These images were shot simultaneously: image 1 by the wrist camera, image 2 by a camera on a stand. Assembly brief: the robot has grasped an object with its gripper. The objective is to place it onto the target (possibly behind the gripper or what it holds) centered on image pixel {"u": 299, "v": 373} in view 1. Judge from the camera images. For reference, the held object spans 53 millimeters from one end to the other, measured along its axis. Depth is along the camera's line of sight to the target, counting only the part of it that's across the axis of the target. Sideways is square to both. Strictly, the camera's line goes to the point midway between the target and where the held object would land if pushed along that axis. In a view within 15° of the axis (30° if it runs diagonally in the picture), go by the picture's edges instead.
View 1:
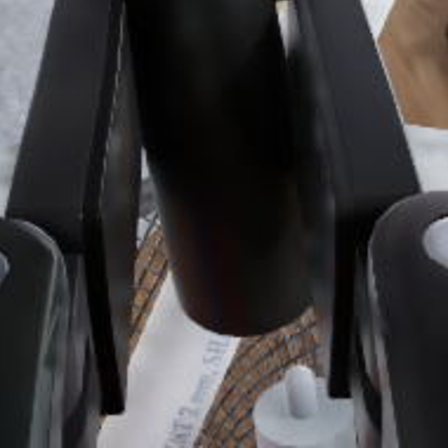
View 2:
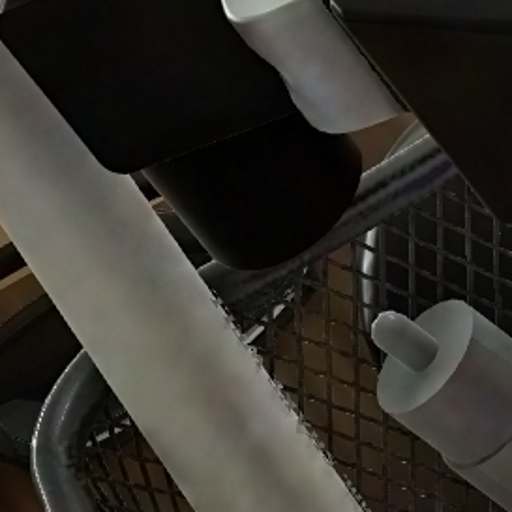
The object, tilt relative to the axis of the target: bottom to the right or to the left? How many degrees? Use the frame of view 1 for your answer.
5° right

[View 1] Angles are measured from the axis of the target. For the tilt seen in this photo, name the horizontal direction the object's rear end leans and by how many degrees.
Left, 5°

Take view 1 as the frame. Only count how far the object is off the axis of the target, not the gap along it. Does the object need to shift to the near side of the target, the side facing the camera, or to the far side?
far

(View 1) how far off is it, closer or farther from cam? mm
closer, 1.2 mm

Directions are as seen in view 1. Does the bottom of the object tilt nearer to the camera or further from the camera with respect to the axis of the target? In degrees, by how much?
5° nearer

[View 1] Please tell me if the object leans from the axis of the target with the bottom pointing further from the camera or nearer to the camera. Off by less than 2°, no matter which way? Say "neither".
Nearer

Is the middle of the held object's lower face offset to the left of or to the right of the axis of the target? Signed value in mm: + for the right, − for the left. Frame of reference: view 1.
-5.9

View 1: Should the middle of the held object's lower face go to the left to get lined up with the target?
No
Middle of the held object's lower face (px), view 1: (249, 276)
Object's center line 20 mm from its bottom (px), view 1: (226, 154)
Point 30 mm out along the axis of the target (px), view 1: (295, 232)
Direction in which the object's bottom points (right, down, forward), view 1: [0.13, 0.83, 0.55]
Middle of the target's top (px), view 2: (383, 319)
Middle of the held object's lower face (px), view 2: (284, 199)
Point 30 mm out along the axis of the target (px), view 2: (256, 116)
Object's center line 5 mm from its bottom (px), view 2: (258, 168)
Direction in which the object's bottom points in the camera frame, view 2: [0.47, 0.62, 0.63]
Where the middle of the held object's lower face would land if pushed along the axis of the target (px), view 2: (384, 356)
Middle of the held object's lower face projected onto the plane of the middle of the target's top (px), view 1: (257, 383)

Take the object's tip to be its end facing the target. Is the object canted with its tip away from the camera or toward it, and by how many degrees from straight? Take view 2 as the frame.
Tip away from the camera, 2°

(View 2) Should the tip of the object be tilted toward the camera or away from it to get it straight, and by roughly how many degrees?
Toward the camera, 2°

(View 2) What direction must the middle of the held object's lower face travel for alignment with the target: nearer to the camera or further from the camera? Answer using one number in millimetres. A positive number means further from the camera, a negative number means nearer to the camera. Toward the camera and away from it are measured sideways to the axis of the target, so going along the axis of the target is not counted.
5.6

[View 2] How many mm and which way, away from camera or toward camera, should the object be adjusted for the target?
5.6 mm away from the camera.
